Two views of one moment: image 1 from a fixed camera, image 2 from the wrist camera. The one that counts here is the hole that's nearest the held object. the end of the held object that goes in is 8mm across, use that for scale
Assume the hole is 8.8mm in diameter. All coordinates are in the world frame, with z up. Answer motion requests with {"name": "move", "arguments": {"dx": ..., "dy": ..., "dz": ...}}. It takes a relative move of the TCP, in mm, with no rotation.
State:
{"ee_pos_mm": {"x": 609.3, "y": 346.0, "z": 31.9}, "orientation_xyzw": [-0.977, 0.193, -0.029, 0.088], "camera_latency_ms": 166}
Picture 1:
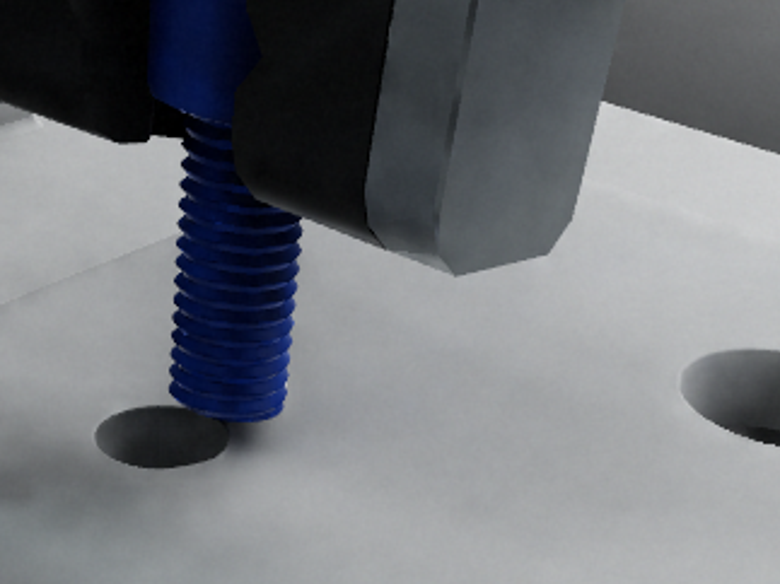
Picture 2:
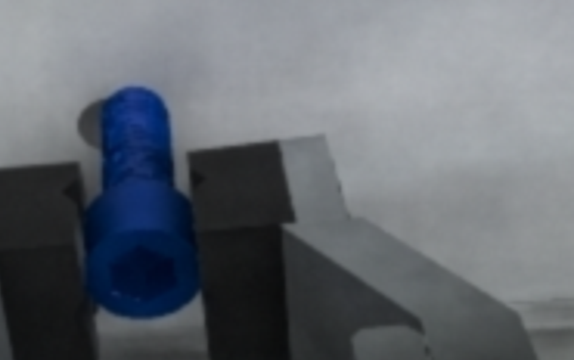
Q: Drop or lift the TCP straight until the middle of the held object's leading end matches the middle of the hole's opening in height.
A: {"name": "move", "arguments": {"dx": 0.0, "dy": 0.0, "dz": -2.3}}
